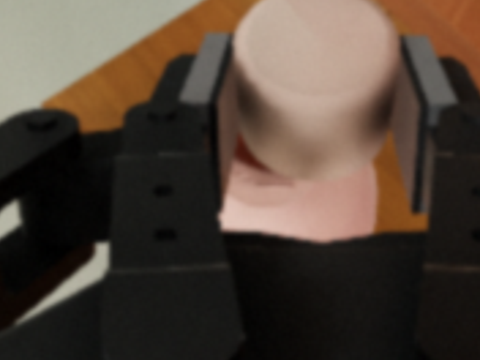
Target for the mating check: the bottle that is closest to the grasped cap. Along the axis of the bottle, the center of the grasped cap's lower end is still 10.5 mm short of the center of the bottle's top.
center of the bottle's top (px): (272, 120)
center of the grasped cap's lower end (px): (314, 116)
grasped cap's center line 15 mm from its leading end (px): (316, 76)
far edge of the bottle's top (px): (287, 66)
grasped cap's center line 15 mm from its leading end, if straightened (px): (324, 87)
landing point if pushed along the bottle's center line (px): (308, 133)
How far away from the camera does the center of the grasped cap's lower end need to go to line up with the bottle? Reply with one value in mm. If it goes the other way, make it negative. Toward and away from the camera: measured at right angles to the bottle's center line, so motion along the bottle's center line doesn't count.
1
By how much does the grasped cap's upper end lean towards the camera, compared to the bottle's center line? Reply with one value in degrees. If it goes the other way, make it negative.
-8
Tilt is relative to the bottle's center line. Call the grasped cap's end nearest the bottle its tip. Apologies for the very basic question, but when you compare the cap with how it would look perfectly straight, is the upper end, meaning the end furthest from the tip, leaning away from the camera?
Yes
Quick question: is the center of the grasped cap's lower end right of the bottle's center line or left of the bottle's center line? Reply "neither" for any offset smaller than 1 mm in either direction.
right
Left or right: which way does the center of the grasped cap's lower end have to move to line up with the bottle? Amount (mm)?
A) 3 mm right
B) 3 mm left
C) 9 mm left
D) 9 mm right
C
